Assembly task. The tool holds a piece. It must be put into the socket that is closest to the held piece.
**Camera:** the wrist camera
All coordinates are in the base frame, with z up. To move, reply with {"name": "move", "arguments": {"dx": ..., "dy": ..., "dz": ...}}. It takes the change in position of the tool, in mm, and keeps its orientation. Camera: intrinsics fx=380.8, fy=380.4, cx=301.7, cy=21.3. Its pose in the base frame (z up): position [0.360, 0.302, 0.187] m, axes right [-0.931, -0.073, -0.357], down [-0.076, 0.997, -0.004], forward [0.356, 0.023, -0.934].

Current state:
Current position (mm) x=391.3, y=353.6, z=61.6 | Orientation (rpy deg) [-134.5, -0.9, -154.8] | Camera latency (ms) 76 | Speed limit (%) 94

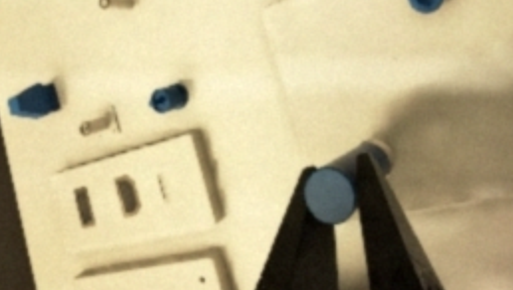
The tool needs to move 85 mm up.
{"name": "move", "arguments": {"dx": 0.0, "dy": 0.0, "dz": 85.0}}
